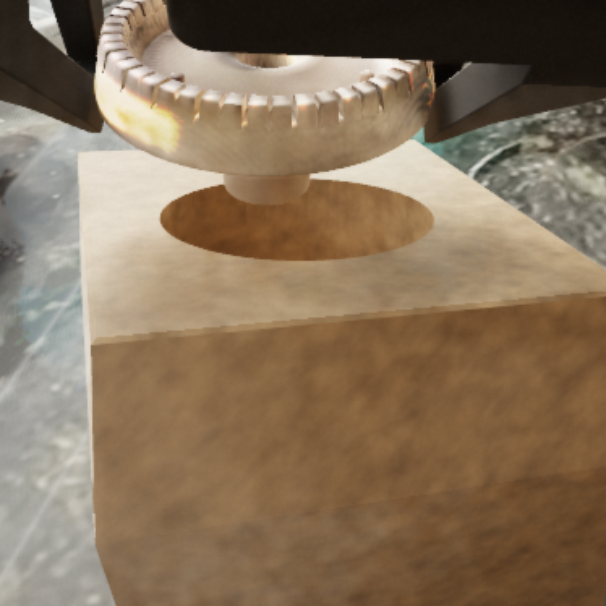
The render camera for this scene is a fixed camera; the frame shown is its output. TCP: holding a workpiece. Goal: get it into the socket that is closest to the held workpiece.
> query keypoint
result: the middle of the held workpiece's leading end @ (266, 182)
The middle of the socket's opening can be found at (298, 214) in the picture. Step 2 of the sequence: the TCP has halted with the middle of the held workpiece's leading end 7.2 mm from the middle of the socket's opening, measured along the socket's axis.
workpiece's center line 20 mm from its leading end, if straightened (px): (268, 93)
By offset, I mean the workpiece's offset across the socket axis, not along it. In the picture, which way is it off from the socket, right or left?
left
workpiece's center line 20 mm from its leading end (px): (267, 103)
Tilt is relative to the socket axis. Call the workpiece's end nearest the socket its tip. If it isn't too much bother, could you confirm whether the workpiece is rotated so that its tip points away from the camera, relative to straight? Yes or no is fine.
Yes
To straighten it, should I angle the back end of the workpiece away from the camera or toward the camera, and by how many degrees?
Away from the camera, 18 degrees
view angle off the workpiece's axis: 57°
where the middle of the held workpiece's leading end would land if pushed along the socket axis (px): (266, 213)
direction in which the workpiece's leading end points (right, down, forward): [-0.07, 0.88, 0.48]
